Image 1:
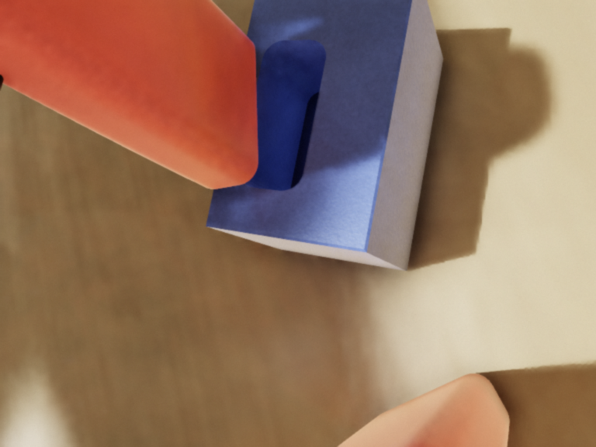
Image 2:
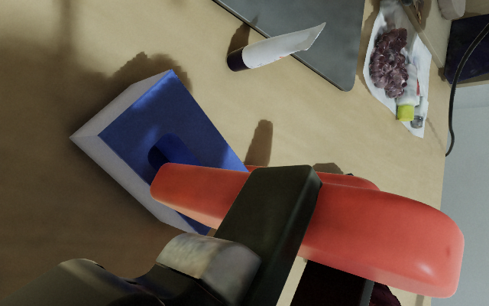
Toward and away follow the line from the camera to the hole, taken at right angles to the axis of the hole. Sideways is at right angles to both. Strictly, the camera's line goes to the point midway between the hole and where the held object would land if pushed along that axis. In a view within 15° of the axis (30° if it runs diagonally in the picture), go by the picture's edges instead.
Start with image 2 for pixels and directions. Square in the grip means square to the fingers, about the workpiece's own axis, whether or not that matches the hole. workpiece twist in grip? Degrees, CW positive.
-14.0°
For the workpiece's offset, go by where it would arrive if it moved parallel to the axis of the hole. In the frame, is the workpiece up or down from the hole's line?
It's down from the line in the frame.
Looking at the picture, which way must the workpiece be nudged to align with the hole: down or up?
Up
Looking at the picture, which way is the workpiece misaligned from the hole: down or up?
Down
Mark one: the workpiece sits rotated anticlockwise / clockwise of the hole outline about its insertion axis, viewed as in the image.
anticlockwise
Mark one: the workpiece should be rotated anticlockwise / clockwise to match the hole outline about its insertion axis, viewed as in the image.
clockwise
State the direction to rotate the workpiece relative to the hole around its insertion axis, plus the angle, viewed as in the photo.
clockwise, 14.8°
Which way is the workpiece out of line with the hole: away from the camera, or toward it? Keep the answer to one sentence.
It is out of line toward the camera.
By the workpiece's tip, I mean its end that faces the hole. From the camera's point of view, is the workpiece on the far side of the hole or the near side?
The near side
